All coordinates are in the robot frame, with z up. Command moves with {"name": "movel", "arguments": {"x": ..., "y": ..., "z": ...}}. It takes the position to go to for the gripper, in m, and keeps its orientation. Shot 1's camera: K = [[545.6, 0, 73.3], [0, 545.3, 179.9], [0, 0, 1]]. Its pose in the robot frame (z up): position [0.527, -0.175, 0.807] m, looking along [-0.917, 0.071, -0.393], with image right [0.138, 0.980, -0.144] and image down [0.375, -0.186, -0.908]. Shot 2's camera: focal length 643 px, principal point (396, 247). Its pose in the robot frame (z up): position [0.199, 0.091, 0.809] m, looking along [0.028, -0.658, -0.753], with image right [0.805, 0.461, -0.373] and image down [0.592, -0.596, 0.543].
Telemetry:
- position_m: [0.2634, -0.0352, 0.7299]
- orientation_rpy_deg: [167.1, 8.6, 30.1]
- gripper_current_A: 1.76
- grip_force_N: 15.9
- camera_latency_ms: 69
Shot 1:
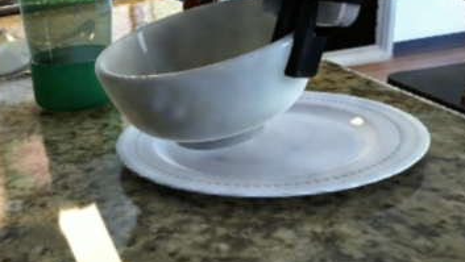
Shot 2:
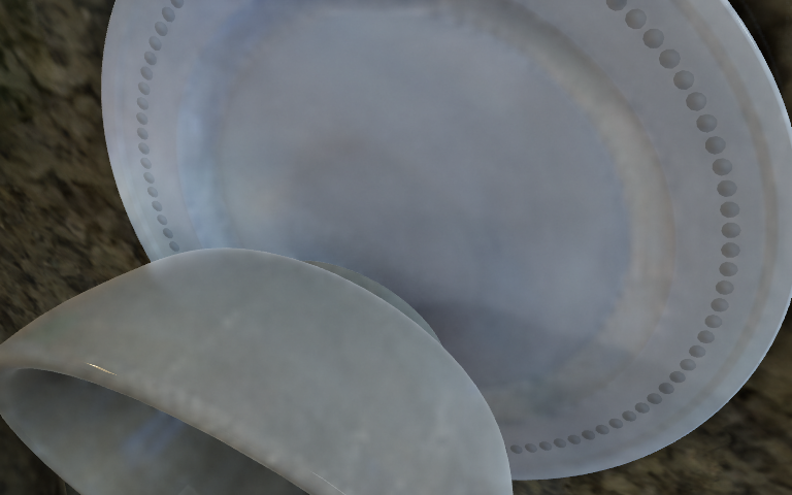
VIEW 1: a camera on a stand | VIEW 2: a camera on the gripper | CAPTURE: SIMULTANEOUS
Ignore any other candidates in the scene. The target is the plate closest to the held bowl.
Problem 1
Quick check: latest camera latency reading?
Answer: 69 ms
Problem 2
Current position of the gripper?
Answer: [0.2634, -0.0352, 0.7299]
